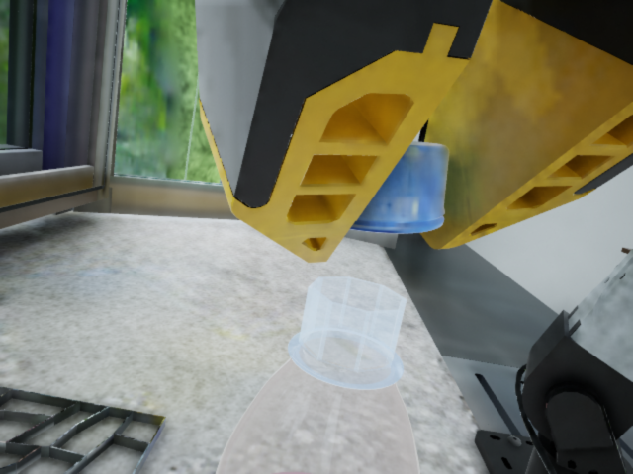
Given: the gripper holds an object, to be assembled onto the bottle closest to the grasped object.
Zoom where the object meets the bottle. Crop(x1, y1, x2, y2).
crop(240, 170, 440, 370)
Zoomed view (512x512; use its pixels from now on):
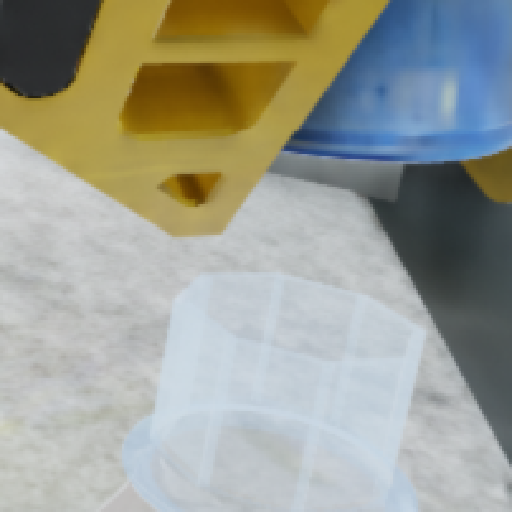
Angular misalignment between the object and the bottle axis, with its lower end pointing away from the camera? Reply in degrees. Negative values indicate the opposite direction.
+3
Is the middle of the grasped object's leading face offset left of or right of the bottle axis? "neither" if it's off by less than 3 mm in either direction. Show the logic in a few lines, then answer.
Lower end at [350, 124], bottle at [302, 315]
Gap along the axis ≈ 20.8 mm
Pushed straight on, it lands at [309, 322]
Its miss has a component of 8.3 px right
Scale that way ≈ 9.85 px/mm
Offset = 8.3 / 9.85 = 0.8 mm
Answer: neither
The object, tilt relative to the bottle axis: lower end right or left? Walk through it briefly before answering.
Lower end at [350, 124]
10 mm back along its center line: [358, 22]
If it were straight, that would be at [370, 23]
The difference has a component of 11.9 px left
At about 10.53 px/mm, that's 11.9 / 10.53 = 1.1 mm
Its rear end leans asin(1.1 / 10) = 6° that way, so its lower end points right
Answer: right
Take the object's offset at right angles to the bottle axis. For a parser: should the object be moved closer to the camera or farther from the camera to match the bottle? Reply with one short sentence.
It should be moved farther from the camera.
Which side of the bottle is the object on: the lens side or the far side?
the lens side
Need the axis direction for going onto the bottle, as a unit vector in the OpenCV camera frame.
[-0.17, 0.96, 0.22]
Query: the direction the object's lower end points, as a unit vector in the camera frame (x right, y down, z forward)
[-0.05, 0.97, 0.25]
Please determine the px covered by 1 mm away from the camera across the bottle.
3.1
